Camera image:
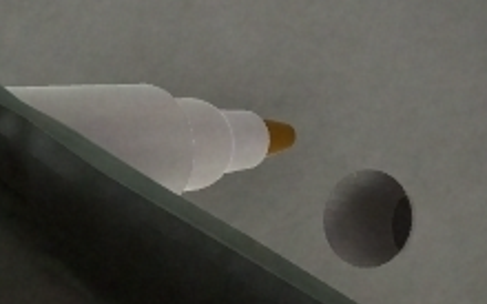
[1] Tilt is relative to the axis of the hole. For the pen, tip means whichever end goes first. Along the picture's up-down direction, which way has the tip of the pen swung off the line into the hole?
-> Upward
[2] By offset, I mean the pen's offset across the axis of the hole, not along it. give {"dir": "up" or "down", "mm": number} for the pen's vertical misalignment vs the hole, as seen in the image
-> {"dir": "up", "mm": 5.9}
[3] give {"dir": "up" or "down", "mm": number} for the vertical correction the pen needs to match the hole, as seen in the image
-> {"dir": "down", "mm": 5.9}
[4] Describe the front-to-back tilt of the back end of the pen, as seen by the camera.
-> Leaning away from the camera
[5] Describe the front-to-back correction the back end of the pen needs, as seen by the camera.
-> Leaning toward the camera
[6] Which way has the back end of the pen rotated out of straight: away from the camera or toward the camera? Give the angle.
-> Away from the camera, 5°
